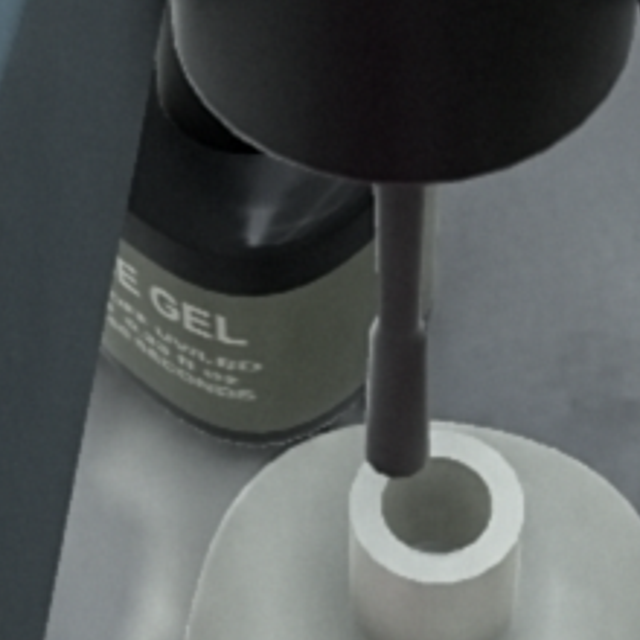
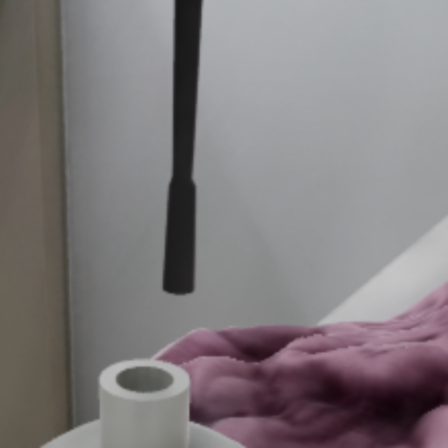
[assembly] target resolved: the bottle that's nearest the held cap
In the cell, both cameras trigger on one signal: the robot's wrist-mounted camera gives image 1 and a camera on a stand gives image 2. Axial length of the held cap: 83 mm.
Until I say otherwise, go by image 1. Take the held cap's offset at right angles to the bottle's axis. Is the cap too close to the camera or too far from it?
Too close

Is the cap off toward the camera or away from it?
toward

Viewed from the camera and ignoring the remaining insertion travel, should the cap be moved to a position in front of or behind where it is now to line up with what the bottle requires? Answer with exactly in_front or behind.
behind

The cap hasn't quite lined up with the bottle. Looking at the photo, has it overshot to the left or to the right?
It has overshot to the left.

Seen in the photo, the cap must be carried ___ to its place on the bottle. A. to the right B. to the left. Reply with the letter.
A
